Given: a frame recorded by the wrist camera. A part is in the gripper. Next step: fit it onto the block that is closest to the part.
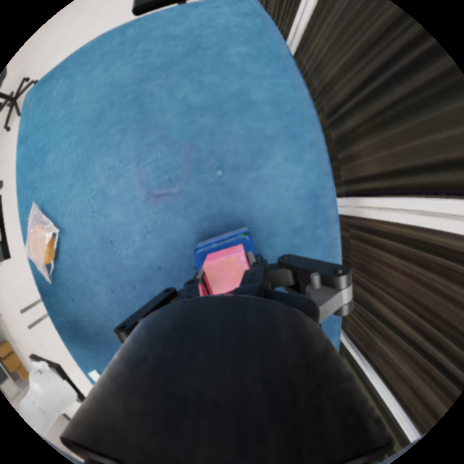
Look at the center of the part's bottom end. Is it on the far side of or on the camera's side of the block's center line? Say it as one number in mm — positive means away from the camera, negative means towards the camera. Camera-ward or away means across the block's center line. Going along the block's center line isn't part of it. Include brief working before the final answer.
Leading end at [230, 265], block at [229, 272]
Gap along the axis ≈ 2.5 mm
Pushed straight on, it lands at [230, 264]
Its miss has a component of 8.2 px towards the camera
Scale that way ≈ 0.93 px/mm
Offset = 8.2 / 0.93 = 8.8 mm
Answer: -8.8
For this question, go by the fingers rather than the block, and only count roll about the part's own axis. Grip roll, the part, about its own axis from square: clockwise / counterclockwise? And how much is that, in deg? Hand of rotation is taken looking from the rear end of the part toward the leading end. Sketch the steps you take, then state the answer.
Across its leading end, its midline runs from [213, 270] to [247, 260]
Square in the fingers, that would run from [213, 270] to [247, 260]
So it's rolled about 0°
Answer: 0°
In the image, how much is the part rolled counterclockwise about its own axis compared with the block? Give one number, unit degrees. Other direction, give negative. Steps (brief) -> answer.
Across its leading end, its midline runs from [213, 270] to [247, 260]
Matched to the block, that would run from [213, 271] to [247, 259]
So it's rolled about 2° clockwise
Answer: -2
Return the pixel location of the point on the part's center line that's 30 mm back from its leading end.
[229, 276]
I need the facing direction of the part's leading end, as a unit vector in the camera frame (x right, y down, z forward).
[0.00, -0.15, 0.99]
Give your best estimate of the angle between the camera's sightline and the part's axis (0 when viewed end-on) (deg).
19°
